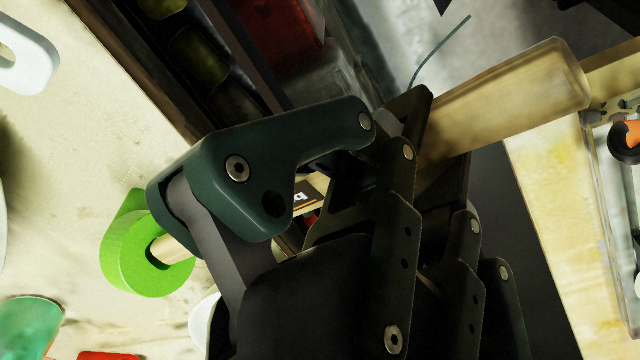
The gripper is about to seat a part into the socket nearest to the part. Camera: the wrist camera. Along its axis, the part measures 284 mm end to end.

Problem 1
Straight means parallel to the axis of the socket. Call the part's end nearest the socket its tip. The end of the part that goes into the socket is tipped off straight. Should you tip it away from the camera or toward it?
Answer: toward

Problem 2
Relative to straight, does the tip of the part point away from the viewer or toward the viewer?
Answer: away

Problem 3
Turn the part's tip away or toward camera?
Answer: toward

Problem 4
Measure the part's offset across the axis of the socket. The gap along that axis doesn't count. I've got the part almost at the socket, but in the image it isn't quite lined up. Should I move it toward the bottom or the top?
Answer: bottom

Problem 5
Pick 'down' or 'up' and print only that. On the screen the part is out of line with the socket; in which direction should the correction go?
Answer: down

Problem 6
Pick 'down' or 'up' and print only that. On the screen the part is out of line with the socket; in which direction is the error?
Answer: up

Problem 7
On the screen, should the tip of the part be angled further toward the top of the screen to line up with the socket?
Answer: Yes

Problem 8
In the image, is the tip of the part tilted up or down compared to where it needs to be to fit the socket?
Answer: down
